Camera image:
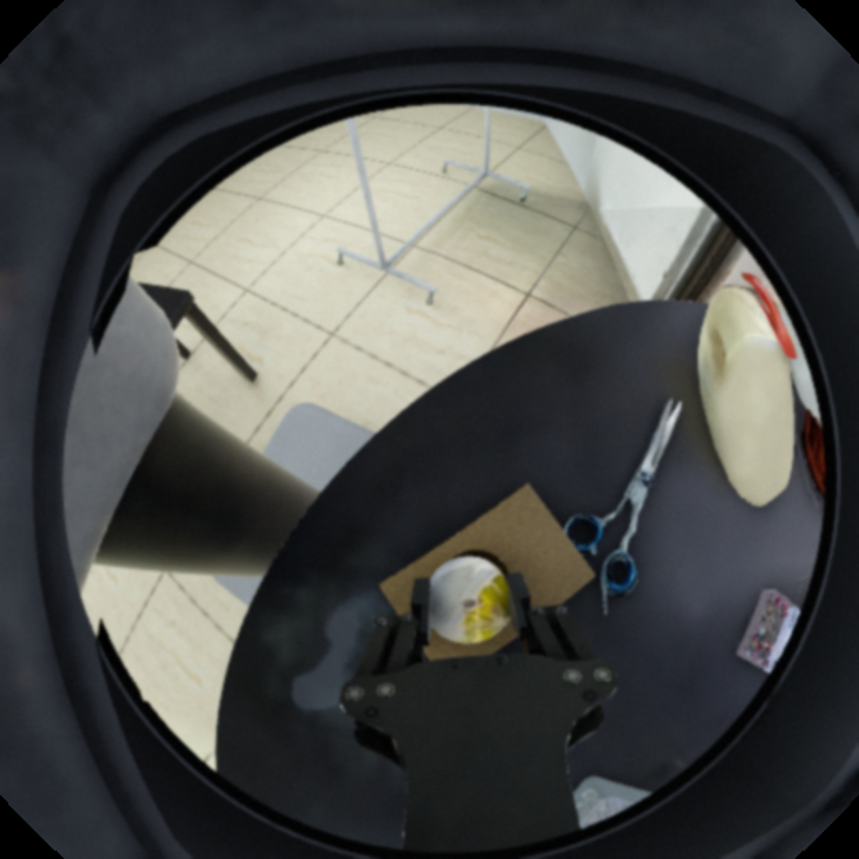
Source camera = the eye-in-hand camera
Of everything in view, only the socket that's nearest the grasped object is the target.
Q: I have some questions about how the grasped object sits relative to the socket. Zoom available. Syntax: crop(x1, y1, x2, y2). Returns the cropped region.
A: crop(380, 510, 550, 680)
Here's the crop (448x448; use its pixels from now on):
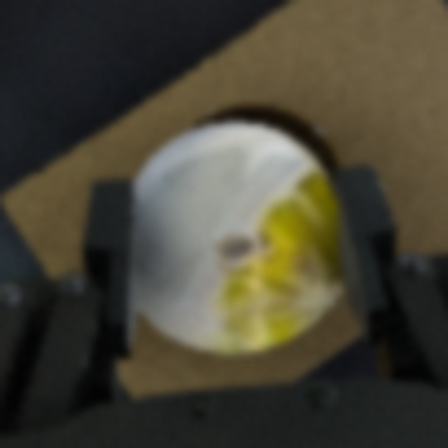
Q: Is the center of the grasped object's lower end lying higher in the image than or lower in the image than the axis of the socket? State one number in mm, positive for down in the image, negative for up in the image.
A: 4
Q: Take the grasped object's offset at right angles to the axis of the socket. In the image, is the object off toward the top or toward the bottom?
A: Bottom
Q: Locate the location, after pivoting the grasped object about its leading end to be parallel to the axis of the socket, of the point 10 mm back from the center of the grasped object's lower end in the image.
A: [233, 225]
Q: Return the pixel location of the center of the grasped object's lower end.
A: [231, 222]
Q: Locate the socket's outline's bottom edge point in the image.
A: [254, 296]
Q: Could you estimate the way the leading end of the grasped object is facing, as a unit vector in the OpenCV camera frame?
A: [0.04, 0.10, 0.99]
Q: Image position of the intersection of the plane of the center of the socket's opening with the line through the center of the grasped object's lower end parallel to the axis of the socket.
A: [229, 216]
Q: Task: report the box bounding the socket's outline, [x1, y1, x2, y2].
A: [155, 102, 351, 294]
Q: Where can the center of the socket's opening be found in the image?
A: [253, 199]
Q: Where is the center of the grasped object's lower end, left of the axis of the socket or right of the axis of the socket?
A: left
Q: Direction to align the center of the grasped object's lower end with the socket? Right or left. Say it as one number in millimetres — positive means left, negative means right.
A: -5
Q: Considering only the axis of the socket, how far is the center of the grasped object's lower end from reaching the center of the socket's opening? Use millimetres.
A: Hard to tell when looking along the axis: about 11 to 34 mm. A side view would help.
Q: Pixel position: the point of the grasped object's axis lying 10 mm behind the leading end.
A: [234, 239]
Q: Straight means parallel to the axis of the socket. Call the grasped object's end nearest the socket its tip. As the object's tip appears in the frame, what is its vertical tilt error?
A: Tip tilted up
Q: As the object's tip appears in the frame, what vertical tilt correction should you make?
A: Tip tilted down
